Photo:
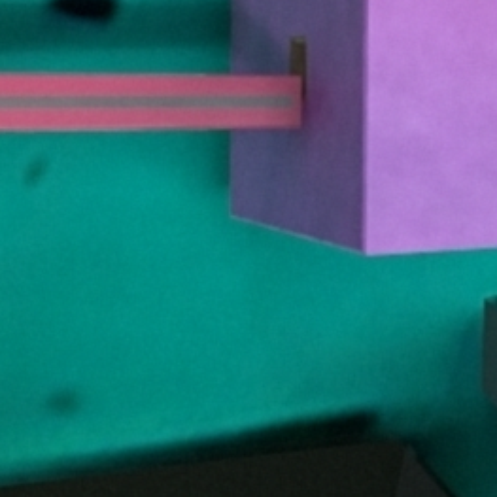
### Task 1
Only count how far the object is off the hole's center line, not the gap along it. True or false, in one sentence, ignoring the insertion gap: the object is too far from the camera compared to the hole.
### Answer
False, it is not too far from the camera.
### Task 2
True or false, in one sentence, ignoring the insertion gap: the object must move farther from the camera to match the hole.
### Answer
True, it must move farther from the camera.
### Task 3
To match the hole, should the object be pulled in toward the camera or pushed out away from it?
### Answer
Pushed out
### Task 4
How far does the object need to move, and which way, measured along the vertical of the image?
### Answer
6.4 mm toward the top
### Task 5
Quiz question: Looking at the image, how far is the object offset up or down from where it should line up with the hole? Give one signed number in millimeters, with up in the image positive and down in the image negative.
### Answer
-6.4 mm
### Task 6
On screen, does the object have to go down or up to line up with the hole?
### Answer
Up
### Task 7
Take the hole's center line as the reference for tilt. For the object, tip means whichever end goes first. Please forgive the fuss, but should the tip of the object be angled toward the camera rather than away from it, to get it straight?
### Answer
No
